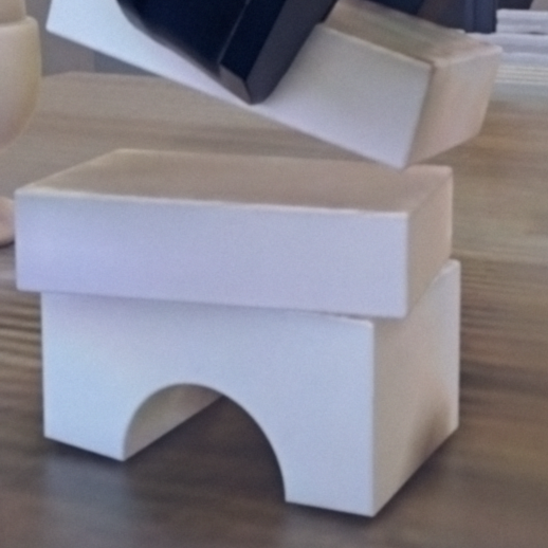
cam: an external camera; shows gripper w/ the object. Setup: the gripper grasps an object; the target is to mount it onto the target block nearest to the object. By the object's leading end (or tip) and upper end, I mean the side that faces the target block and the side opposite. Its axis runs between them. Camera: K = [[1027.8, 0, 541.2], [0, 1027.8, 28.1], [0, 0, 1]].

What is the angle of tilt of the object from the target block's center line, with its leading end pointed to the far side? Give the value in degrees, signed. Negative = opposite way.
7.1
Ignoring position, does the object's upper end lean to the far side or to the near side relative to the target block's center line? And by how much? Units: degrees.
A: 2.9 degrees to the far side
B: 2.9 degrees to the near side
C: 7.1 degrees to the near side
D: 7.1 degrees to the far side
C
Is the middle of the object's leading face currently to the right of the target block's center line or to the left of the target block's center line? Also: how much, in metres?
0.003 m right
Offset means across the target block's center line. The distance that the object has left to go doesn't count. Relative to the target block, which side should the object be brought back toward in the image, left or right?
Left
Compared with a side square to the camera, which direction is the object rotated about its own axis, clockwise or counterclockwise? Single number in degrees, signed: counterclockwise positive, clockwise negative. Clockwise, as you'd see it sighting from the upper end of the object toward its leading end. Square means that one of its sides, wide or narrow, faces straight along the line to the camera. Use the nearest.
-28.8
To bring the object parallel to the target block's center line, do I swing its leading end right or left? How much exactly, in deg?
13.7 degrees right
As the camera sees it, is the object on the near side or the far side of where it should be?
the near side
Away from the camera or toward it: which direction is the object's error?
Toward the camera.
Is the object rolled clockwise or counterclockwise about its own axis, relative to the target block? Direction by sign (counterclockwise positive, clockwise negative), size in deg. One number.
-9.6
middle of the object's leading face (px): (269, 86)
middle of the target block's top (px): (247, 176)
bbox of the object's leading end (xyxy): [43, 20, 479, 173]
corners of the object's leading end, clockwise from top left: (43, 30), (168, 20), (479, 137), (402, 173)
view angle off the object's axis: 74.6 degrees
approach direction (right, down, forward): [-0.02, 0.99, 0.10]
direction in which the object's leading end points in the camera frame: [-0.28, 0.95, 0.15]
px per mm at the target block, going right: 6.7
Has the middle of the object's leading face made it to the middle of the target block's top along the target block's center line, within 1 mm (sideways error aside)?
no
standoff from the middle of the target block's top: 0.015 m
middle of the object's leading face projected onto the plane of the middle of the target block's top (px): (269, 180)
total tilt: 15.4 degrees
